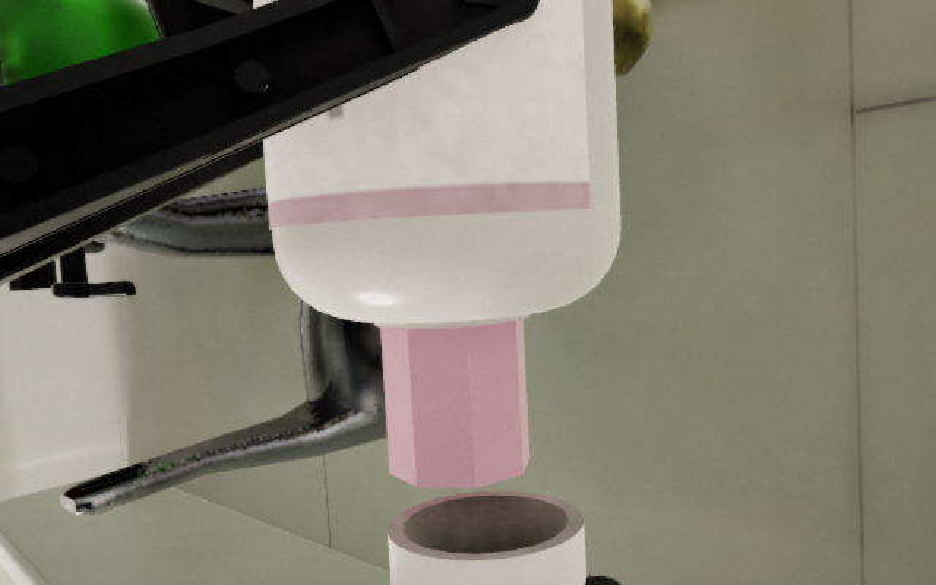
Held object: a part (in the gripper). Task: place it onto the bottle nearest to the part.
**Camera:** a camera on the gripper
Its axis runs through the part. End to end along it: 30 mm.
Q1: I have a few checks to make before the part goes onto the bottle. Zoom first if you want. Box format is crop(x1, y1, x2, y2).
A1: crop(300, 185, 700, 585)
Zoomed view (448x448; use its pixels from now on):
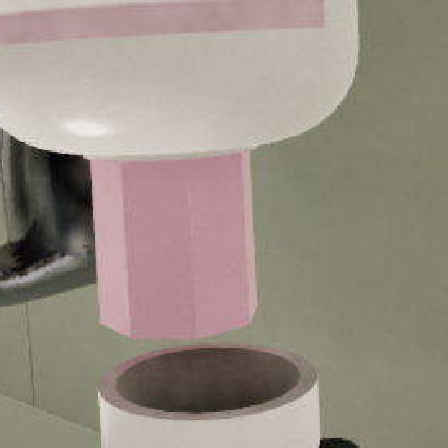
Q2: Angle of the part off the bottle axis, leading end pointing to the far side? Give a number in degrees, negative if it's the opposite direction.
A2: 1
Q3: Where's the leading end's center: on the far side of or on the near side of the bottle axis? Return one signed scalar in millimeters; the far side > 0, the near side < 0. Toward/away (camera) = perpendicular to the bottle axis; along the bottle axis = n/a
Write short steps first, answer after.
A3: Leading end at (207, 376), bottle at (180, 315)
Gap along the axis ≈ 4.7 mm
Pushed straight on, it lands at (205, 334)
Its miss has a component of 20.9 px to the near side
Scale that way ≈ 2.72 px/mm
Offset = 20.9 / 2.72 = 7.7 mm
Answer: -7.7
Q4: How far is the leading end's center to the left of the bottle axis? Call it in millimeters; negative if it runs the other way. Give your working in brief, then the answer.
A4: Leading end at (207, 376), bottle at (180, 315)
Gap along the axis ≈ 4.7 mm
Pushed straight on, it lands at (205, 334)
Its miss has a component of 23.1 px right
Scale that way ≈ 8.91 px/mm
Offset = 23.1 / 8.91 = 2.6 mm
Answer: -2.6
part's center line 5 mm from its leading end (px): (210, 422)
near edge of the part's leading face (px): (211, 419)
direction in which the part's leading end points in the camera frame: [-0.06, -1.00, -0.05]
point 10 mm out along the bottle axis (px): (185, 398)
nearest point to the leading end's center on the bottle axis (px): (182, 354)
